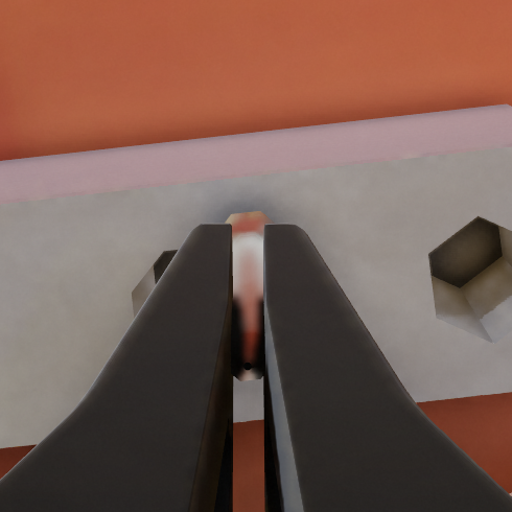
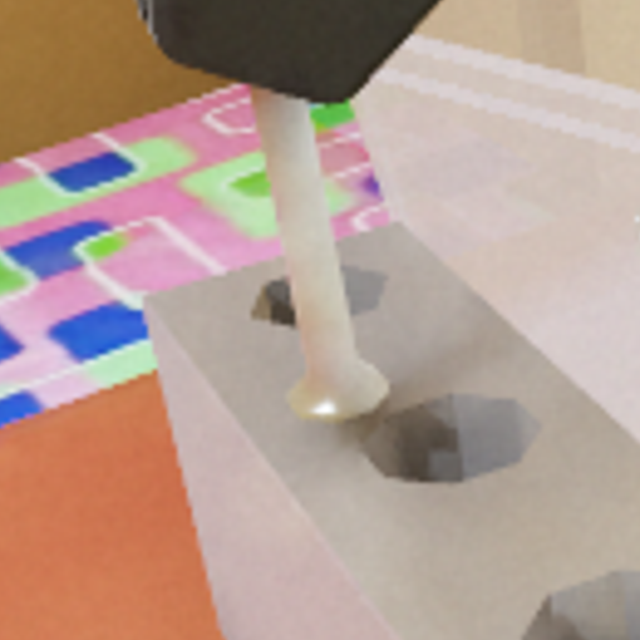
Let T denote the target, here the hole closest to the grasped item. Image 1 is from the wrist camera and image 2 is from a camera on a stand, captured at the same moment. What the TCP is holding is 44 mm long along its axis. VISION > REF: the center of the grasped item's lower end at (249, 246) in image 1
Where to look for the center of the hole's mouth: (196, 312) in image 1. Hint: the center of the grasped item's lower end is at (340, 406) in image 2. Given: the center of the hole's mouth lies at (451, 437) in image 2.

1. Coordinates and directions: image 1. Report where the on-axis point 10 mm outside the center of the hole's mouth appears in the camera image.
(191, 337)

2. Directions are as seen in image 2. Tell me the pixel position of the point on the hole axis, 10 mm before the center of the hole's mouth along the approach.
(432, 321)

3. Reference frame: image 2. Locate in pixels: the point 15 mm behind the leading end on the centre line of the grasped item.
(305, 230)

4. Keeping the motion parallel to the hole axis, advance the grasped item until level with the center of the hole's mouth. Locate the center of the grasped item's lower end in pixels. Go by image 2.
(345, 429)

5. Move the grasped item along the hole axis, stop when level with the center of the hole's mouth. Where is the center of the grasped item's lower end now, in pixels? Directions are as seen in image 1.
(249, 242)

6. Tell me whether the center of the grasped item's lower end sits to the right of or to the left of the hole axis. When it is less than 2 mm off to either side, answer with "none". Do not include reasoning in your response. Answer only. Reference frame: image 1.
Right

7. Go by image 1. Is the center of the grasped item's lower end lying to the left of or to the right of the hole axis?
Right

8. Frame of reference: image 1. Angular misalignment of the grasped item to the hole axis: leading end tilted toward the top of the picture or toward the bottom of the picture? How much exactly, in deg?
0 degrees

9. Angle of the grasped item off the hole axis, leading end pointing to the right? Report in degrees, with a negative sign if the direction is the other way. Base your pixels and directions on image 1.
0

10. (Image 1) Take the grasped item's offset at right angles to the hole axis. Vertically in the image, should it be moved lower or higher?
Lower

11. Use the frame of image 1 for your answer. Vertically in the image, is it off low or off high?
High
